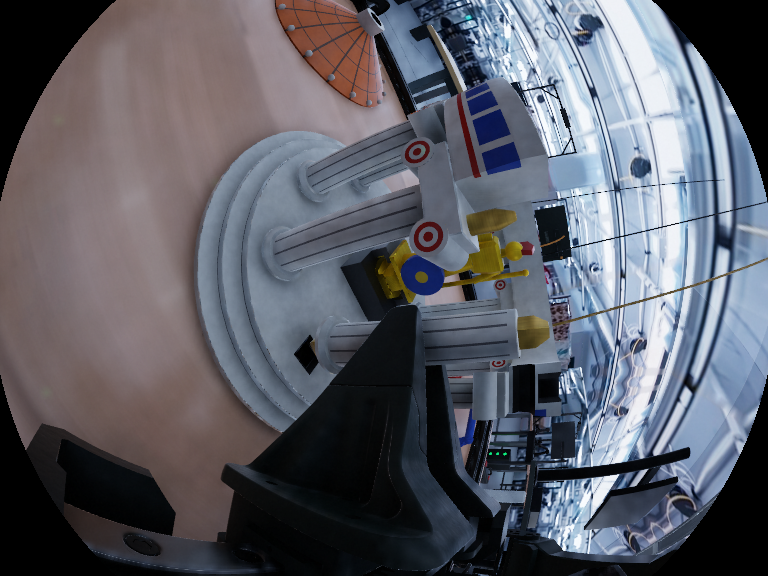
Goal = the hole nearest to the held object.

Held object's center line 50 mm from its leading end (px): (408, 342)
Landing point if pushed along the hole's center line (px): (303, 345)
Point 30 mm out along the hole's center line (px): (354, 355)
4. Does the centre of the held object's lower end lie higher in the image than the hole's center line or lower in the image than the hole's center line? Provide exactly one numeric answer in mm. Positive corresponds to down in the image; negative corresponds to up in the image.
-4.8
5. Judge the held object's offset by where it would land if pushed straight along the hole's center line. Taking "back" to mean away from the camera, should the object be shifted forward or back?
back
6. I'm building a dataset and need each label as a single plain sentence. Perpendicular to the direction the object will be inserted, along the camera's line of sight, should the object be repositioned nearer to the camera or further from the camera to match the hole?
It should be repositioned further from the camera.
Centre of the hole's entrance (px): (309, 354)
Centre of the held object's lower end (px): (316, 345)
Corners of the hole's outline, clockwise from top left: (310, 335), (323, 355), (309, 374), (294, 354)
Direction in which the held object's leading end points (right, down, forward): [-0.84, 0.14, 0.52]
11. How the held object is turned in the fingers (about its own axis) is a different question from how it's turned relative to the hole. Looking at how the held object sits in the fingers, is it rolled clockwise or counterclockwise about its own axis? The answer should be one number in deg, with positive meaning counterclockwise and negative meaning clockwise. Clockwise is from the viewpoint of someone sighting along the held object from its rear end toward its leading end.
-29
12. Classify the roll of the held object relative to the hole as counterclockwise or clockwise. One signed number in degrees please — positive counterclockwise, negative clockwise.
-9
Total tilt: 0°
